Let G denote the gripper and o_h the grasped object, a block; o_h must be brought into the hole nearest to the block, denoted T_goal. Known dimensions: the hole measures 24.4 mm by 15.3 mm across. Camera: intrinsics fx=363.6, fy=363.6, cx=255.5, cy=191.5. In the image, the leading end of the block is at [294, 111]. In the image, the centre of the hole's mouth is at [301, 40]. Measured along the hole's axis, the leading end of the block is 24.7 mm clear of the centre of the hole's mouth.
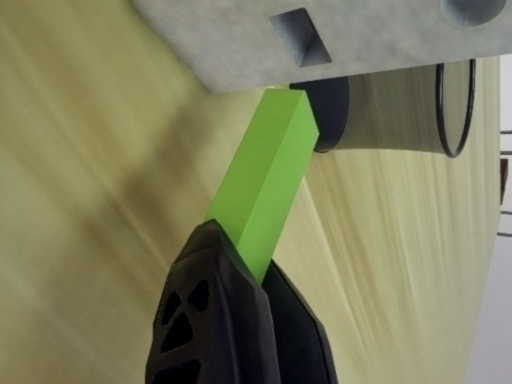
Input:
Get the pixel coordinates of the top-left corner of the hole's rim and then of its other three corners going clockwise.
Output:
[267, 17], [304, 6], [333, 62], [298, 68]
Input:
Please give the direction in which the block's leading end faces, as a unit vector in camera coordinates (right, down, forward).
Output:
[0.37, -0.86, 0.35]
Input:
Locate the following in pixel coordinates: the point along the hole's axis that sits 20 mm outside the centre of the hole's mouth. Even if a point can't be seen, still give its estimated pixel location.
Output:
[282, 83]
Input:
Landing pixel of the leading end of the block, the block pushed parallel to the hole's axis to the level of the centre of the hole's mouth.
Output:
[316, 59]
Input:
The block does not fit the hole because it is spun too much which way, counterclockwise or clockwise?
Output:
clockwise
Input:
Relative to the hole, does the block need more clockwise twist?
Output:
No.
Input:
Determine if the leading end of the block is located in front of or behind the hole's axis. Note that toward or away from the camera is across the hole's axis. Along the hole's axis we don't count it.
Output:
behind
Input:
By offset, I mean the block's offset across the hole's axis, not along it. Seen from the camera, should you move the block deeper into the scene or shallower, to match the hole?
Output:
Shallower
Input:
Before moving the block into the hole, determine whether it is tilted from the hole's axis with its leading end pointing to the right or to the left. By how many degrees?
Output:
0 deg
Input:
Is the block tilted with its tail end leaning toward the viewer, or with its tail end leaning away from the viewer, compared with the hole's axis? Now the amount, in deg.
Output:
1 deg toward
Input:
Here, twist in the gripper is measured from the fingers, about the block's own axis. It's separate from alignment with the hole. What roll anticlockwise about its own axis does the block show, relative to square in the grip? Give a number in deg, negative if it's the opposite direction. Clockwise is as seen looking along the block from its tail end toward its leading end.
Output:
-12
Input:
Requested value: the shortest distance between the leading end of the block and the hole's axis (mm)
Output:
9.5
